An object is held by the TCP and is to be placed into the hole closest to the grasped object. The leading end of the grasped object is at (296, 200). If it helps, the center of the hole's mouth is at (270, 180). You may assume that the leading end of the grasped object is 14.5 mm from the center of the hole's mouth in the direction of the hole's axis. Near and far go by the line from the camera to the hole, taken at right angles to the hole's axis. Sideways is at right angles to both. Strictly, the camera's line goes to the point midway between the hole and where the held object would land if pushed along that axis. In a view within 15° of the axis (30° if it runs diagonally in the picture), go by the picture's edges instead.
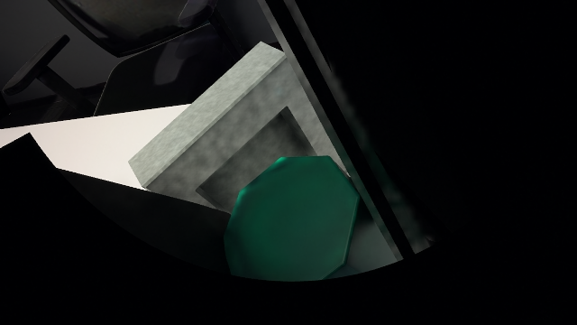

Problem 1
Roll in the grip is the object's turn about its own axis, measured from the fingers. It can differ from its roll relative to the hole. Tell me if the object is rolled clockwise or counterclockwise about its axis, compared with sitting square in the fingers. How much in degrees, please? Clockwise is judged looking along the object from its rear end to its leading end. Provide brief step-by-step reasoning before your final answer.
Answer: Across its leading end, its midline runs from (274, 218) to (318, 182)
Square in the fingers, that would run from (272, 216) to (320, 184)
So it's rolled about 8° counterclockwise
So: 8° counterclockwise
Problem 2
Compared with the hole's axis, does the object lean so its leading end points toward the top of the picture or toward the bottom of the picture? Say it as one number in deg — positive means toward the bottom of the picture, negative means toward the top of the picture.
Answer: -14
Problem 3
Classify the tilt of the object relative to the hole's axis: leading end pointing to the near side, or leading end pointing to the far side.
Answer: far side
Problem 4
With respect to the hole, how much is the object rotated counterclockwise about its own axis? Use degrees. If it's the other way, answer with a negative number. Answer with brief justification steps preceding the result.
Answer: Across its leading end, its midline runs from (274, 218) to (318, 182)
Matched to the hole, that would run from (272, 216) to (320, 184)
So it's rolled about 9° counterclockwise
So: 9
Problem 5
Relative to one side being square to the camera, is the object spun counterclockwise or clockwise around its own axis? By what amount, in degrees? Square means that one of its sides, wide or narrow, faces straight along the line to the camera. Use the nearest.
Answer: 16° counterclockwise
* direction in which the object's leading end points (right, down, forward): [-0.37, -0.62, 0.69]
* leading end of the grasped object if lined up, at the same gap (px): (294, 203)
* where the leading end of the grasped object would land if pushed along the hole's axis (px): (272, 177)
